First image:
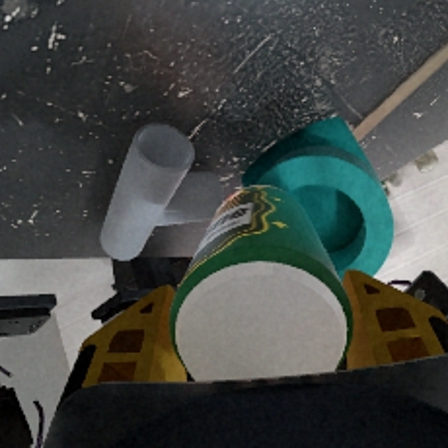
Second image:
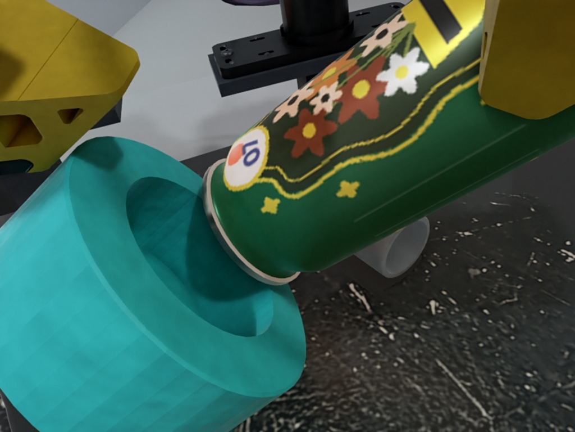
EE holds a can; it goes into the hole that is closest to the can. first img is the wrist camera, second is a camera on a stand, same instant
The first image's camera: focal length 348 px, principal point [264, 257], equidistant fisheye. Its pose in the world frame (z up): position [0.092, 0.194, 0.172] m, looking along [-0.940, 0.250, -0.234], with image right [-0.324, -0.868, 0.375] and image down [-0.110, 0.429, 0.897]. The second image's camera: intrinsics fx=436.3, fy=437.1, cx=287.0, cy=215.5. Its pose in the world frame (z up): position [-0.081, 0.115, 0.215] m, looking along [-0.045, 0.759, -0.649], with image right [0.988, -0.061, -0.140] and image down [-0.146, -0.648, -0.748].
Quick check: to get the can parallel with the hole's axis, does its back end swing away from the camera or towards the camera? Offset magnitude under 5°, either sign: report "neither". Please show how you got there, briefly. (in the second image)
If it were straight, the can would be seen about 72° from end-on
It's seen about 59° from end-on
Its back end leans 72 - 59 = 13° towards the camera, so its leading end points away from the camera
Answer: Away
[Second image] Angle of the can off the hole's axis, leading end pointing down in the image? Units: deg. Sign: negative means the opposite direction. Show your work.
Leading end at [254, 221]
50 mm back along its center line: [363, 150]
If it were straight, that would be at [357, 133]
The difference has a component of 15.9 px down in the image
At about 2.94 px/mm, that's 15.9 / 2.94 = 5.4 mm
Its back end leans asin(5.4 / 50) = 6° that way, so its leading end points up in the image
Answer: -6
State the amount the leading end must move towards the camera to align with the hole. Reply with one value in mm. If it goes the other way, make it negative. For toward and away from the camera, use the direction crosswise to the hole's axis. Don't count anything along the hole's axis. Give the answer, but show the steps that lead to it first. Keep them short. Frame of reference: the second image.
The second image: leading end at [254, 221], hole at [207, 251]
The first image: leading end at [261, 228], hole at [316, 232]
Let g be the gap along the axis, d the offset away from the second image's camera, and s the offset downward in the second image
s ≈ 2.6 mm
In the second image it looks 20.6 mm out along the axis: 0.9 g + 0.43 d = 20.6
In the first image it looks -33.1 mm across the axis (right is positive): -0.99 d - 0.13 s = -33.1
Solving: g = 7.1 mm, d = 33.1 mm
Answer: +33.1
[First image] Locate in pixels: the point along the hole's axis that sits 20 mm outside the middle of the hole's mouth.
[313, 246]
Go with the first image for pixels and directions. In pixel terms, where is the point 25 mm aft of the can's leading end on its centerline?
[261, 241]
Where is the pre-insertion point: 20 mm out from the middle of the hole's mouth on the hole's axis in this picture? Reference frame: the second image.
[254, 211]
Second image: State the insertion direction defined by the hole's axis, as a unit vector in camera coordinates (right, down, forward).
[-0.74, 0.62, 0.25]
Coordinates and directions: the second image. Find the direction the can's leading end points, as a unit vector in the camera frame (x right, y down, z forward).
[-0.75, 0.47, 0.46]
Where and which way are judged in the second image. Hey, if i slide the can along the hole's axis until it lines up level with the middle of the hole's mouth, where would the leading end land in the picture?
[241, 232]
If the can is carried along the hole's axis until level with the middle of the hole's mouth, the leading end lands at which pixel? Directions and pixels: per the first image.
[263, 223]
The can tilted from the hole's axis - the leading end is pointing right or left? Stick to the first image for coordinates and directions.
Left
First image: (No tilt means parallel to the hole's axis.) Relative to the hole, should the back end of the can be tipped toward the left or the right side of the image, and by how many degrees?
Toward the left side, 10 degrees
